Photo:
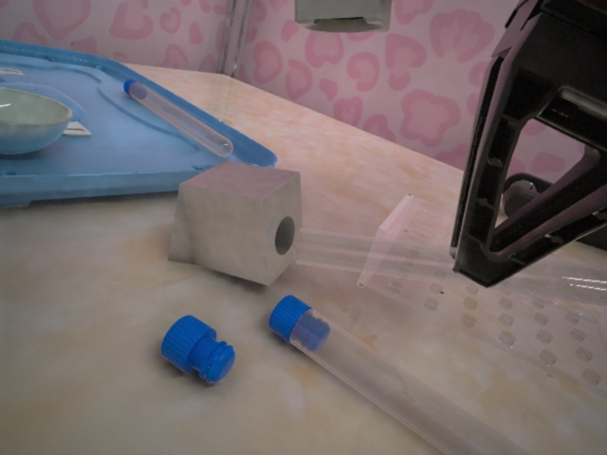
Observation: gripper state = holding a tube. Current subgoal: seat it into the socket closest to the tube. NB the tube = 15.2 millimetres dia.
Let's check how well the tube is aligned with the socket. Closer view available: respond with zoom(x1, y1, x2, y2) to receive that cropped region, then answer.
zoom(240, 150, 420, 330)
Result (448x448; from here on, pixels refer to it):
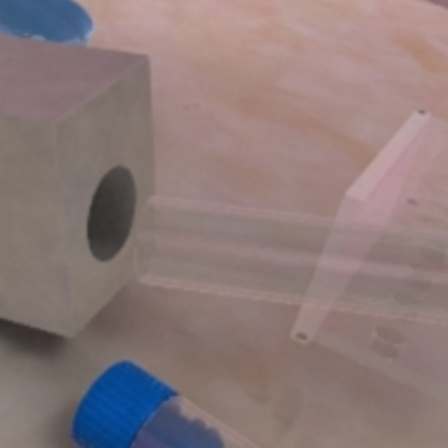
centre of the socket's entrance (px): (112, 213)
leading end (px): (147, 239)
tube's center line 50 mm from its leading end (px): (444, 278)
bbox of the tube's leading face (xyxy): [134, 195, 158, 282]
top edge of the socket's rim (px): (123, 166)
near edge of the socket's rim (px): (89, 208)
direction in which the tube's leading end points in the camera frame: [-0.96, -0.12, 0.24]
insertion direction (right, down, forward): [-0.89, -0.19, 0.42]
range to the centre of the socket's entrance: 18.3 cm
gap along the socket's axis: 5.8 mm
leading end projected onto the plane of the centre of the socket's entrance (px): (117, 232)
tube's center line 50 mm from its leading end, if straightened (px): (435, 305)

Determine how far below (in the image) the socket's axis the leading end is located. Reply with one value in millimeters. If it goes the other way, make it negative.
2.9

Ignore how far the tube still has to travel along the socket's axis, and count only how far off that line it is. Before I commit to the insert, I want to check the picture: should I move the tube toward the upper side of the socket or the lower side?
Move it toward the upper side in the picture.

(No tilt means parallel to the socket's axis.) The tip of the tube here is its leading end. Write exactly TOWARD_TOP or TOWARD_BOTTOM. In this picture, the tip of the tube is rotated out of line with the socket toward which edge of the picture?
TOWARD_BOTTOM

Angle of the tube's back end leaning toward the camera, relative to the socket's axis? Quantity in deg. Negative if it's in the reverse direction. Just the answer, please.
-11

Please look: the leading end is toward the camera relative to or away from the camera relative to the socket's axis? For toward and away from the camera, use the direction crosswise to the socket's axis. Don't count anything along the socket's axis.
away
